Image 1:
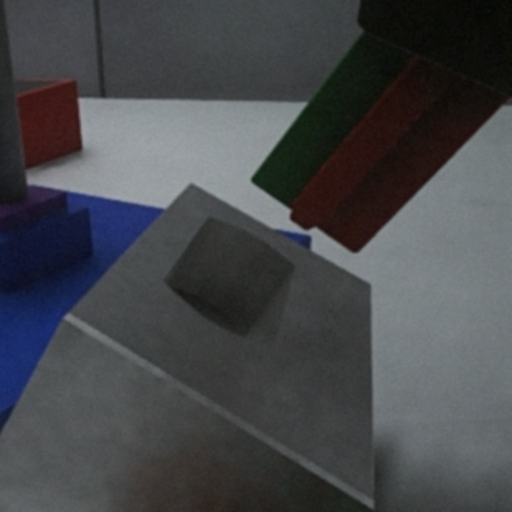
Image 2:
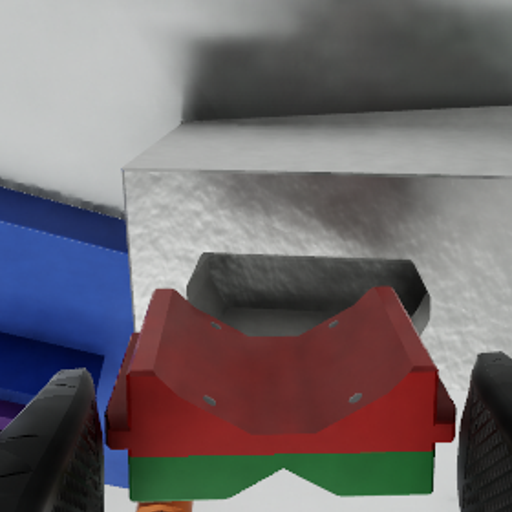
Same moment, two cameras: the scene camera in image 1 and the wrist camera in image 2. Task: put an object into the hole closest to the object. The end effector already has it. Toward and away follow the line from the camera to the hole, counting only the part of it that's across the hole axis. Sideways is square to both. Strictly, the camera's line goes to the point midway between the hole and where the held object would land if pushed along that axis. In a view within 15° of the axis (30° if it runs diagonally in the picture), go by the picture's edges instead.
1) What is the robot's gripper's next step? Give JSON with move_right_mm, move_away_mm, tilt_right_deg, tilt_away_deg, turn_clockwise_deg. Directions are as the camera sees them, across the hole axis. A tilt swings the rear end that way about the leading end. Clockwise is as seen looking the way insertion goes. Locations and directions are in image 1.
{"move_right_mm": -3.3, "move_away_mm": -2.4, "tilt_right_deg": -6, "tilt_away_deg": 13, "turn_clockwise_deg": -2}
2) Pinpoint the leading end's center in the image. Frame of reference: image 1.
[330, 168]
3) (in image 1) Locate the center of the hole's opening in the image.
[237, 272]
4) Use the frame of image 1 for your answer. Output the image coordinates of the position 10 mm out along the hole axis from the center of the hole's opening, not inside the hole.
[267, 226]
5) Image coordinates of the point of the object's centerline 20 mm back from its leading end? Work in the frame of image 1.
[417, 65]
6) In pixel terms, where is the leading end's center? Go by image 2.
[273, 337]
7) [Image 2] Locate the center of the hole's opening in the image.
[306, 302]
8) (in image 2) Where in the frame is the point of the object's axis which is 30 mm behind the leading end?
[281, 416]
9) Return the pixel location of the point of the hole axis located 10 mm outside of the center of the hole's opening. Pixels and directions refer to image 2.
[298, 323]
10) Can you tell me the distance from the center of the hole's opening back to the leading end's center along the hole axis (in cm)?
2.31 cm
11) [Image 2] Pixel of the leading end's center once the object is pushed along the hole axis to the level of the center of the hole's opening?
[295, 286]
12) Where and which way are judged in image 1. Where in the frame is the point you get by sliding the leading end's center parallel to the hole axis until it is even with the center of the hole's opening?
[255, 278]
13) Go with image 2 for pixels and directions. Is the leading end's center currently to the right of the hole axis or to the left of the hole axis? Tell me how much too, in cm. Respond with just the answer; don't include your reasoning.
Left, 0.32 cm
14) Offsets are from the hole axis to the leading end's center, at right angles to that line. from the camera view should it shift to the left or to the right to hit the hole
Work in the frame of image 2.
to the right
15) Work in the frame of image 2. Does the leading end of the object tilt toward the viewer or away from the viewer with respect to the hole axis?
Away
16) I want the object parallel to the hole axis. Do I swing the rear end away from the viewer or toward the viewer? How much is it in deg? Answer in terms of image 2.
Away, 9 degrees
